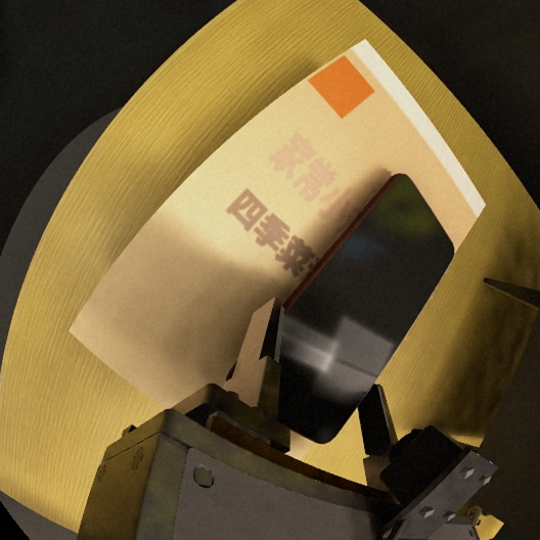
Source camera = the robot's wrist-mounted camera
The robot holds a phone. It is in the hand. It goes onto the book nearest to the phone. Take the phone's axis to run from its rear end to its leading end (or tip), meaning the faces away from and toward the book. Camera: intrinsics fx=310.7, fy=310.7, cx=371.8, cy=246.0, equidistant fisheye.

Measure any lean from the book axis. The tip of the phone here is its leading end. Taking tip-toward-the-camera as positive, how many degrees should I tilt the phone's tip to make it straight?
-4.6 degrees
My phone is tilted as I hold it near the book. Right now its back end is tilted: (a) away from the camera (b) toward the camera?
a
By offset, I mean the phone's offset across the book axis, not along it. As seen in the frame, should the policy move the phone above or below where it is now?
Above
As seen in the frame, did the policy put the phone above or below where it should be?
Below
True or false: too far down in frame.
True
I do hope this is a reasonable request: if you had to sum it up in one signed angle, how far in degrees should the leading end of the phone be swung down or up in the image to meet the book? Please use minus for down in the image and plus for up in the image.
+4.2°
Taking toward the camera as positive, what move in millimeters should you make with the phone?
23.6 mm
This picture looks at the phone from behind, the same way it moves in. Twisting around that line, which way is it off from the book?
Clockwise.
